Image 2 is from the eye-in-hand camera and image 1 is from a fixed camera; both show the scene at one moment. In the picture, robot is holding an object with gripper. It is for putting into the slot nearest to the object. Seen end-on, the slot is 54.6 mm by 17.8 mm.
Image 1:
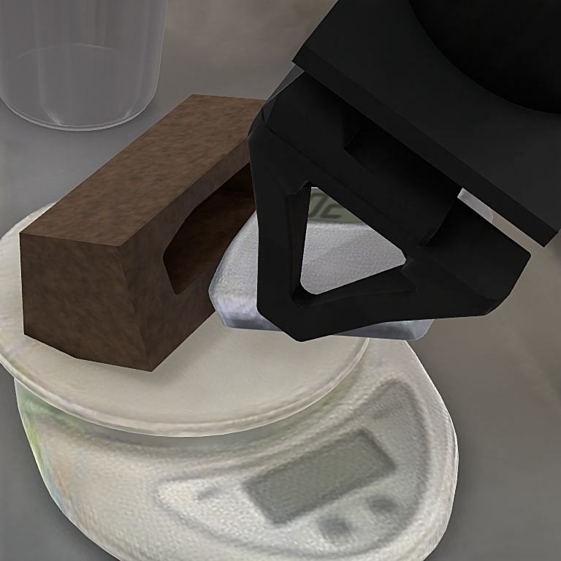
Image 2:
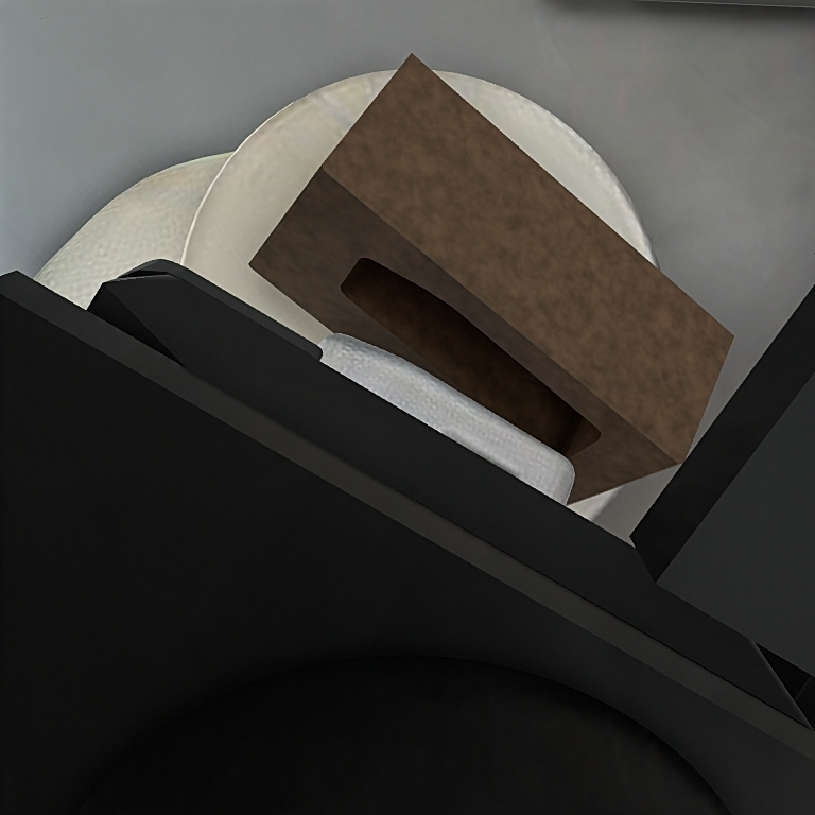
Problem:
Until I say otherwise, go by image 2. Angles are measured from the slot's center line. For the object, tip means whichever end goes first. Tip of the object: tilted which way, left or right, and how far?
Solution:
4.7° to the left
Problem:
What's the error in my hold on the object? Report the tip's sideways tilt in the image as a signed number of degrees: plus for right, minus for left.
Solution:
-4.7°
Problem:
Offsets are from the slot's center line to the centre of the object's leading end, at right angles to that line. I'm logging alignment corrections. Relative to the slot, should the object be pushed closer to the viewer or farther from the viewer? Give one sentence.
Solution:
It should be pushed closer to the viewer.
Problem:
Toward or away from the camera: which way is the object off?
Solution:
Away from the camera
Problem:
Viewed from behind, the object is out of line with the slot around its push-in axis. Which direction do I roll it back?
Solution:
Clockwise
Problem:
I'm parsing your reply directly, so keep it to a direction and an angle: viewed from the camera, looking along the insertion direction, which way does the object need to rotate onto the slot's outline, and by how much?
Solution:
clockwise 6.6°
